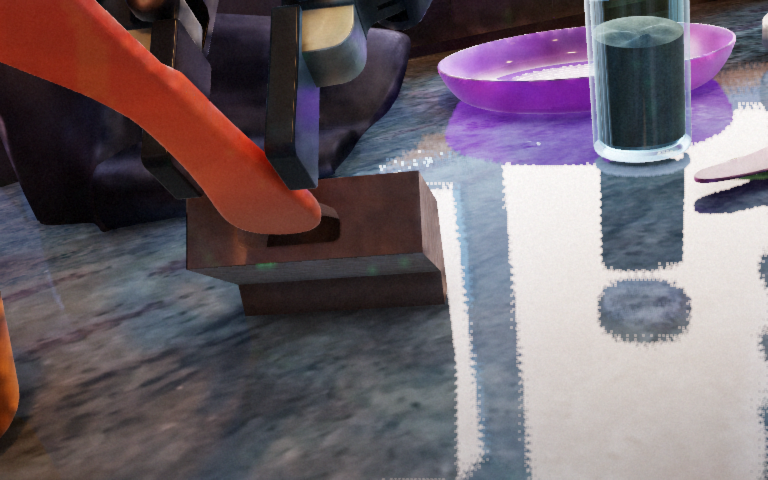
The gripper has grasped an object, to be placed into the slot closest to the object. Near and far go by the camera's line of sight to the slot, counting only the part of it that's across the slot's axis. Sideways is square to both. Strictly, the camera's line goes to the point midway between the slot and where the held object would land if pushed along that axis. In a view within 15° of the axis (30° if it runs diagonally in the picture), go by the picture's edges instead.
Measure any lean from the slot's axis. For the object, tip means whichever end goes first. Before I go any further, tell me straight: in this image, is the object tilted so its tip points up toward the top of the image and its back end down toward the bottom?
No
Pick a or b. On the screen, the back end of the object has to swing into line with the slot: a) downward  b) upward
a
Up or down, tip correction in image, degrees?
Up 4°
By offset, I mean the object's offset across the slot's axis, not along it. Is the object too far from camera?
No
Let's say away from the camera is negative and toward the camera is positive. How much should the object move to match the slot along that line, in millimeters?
-1 mm
